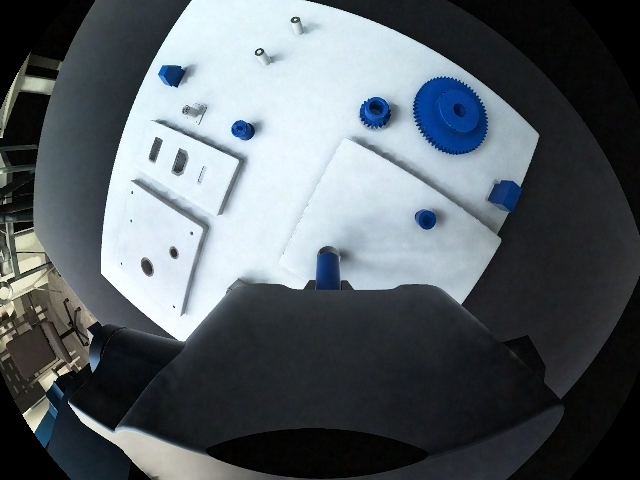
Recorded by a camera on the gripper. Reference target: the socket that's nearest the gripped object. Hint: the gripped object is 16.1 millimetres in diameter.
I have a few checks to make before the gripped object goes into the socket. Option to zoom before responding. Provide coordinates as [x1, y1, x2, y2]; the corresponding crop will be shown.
[270, 210, 370, 310]
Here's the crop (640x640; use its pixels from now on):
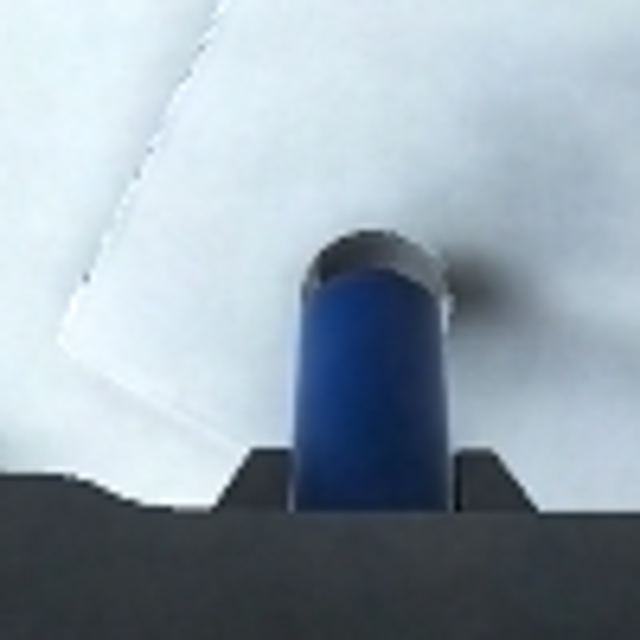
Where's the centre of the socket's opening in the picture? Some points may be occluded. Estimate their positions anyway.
[374, 302]
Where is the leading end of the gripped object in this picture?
[371, 323]
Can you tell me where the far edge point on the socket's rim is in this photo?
[357, 369]
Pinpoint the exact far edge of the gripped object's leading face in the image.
[353, 376]
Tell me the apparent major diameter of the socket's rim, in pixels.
147
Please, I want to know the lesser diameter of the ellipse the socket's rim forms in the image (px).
139
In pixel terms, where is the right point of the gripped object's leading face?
[442, 334]
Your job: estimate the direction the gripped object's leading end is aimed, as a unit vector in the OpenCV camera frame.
[0.03, -0.57, 0.82]
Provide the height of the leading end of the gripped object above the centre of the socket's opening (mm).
7
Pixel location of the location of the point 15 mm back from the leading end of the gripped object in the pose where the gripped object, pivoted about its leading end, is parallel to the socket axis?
[358, 371]
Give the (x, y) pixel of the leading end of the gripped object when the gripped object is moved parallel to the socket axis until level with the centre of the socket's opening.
[376, 303]
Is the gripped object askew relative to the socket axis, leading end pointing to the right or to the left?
Left
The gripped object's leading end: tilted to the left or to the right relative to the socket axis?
Left
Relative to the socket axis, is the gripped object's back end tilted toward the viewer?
No
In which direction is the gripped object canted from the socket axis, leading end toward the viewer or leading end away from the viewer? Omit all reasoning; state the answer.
Toward
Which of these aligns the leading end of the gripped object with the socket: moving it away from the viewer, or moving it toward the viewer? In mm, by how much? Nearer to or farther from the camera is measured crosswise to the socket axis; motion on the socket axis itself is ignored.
0 mm
